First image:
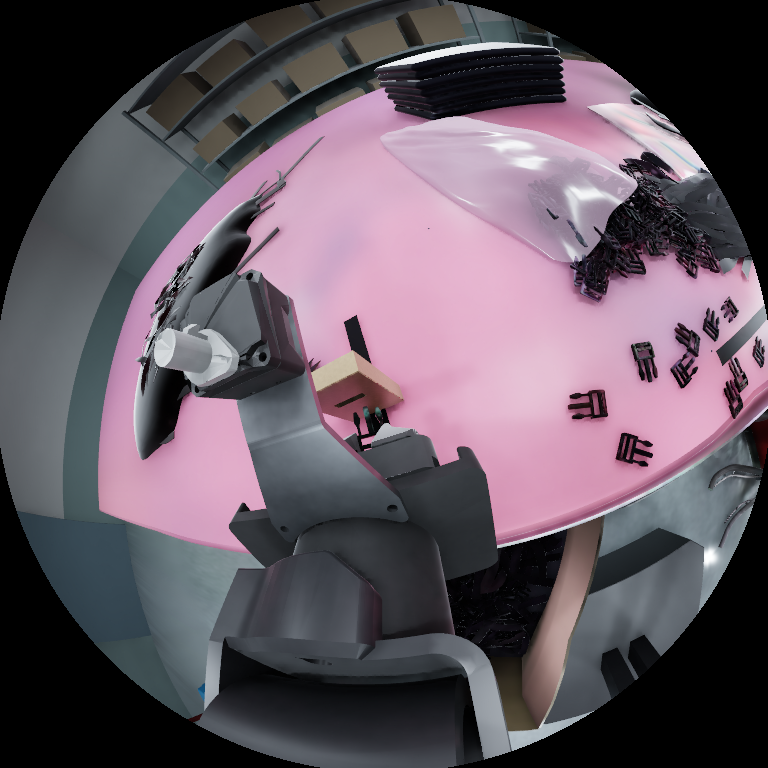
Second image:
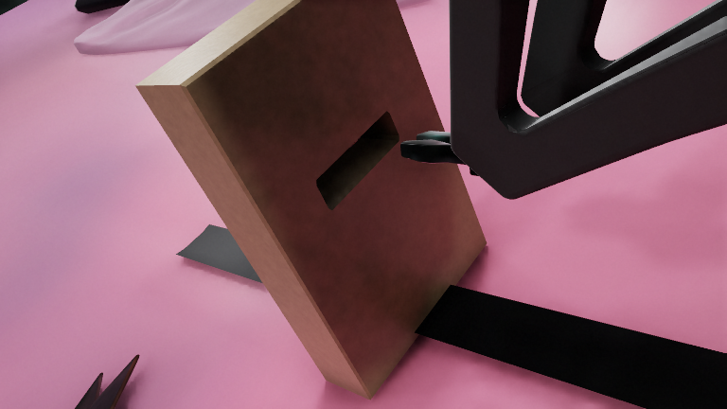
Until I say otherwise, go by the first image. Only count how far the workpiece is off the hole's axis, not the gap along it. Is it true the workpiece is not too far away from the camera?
Yes

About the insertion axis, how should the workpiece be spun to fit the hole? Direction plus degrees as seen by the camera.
CCW 24°

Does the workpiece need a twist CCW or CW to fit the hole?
It needs a 24° twist CCW.

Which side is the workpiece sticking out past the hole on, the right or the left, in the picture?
right

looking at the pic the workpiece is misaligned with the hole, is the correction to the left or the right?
to the left

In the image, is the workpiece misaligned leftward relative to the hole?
No
